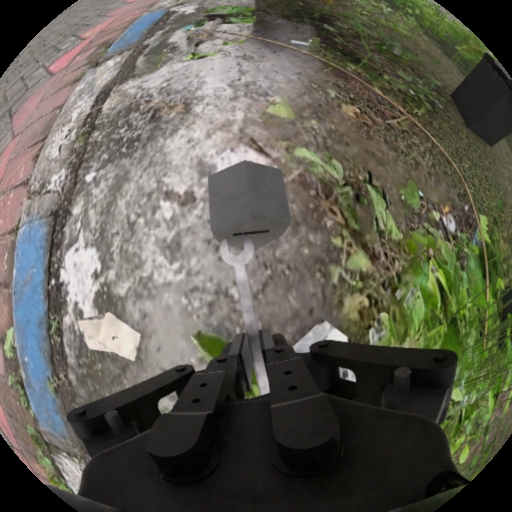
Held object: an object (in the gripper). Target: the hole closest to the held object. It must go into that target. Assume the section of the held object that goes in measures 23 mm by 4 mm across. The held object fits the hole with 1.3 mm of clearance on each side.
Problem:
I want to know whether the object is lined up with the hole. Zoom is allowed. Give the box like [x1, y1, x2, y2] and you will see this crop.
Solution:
[150, 210, 310, 370]
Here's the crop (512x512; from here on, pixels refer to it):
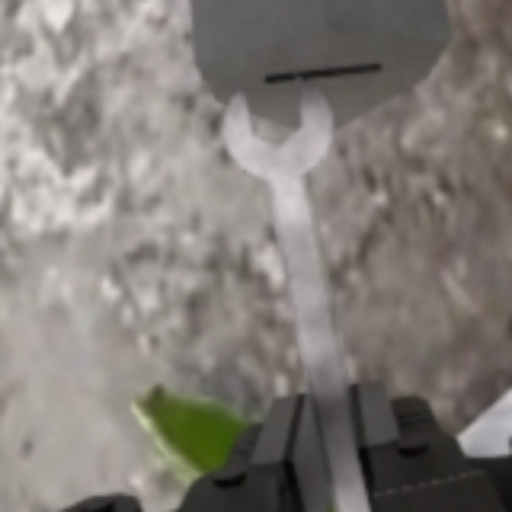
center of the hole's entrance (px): [323, 73]
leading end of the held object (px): [269, 82]
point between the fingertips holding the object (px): [339, 446]
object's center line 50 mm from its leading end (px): [315, 319]
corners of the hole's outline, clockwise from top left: [263, 75], [384, 62], [381, 71], [265, 83]
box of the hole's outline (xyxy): [263, 62, 384, 83]
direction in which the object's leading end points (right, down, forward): [-0.20, -0.96, 0.20]
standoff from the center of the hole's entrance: 1.1 mm
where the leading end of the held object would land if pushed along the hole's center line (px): [269, 76]
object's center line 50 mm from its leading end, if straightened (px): [296, 321]
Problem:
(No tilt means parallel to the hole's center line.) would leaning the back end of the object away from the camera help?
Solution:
yes
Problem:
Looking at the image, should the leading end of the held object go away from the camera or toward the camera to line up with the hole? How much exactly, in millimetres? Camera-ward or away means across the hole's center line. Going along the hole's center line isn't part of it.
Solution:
Unclear from this view: probably between 1.0 mm toward and 10.0 mm away. I'd look again from closer, or from another side.
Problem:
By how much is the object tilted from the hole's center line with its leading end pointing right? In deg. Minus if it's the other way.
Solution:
-4
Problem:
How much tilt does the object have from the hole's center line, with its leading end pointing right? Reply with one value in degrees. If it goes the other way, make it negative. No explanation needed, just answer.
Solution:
-4
